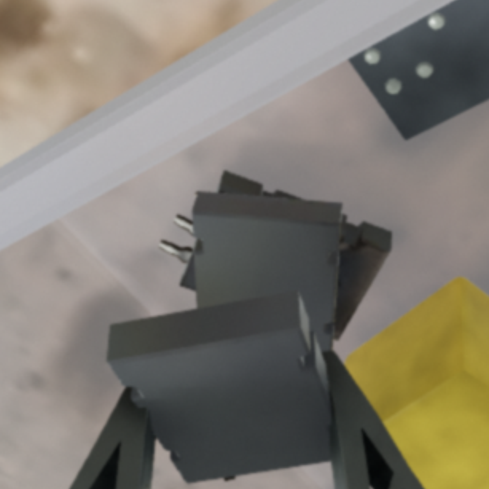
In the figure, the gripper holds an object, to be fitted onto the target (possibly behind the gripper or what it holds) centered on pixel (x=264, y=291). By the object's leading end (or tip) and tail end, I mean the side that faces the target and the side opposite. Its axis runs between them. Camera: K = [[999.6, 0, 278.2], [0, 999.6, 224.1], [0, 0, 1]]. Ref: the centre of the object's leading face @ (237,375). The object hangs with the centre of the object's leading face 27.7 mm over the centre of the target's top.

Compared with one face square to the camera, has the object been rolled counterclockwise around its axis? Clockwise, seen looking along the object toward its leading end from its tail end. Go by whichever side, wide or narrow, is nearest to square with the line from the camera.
yes

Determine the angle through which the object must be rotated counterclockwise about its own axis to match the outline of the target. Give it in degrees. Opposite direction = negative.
-14.2

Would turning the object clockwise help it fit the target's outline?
Yes.

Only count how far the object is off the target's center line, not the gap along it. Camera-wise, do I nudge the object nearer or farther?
farther

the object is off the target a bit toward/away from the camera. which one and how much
toward, 12.4 mm

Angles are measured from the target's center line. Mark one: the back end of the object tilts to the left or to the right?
right

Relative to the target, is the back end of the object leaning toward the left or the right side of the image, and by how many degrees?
Toward the right side, 10.2 degrees

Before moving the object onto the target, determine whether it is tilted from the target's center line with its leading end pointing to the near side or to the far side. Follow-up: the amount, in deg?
7.8° to the near side
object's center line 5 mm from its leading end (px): (237,415)
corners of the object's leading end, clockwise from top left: (110,322), (298,288), (347,421), (186,447)
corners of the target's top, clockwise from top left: (190,211), (341,224), (331,363), (197,350)
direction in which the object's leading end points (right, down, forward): [-0.04, -0.73, 0.68]
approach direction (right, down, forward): [0.12, -0.61, 0.78]
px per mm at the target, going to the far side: 5.4
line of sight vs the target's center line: 42.5°
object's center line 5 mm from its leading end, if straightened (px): (229,410)
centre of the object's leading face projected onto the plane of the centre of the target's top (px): (268,220)
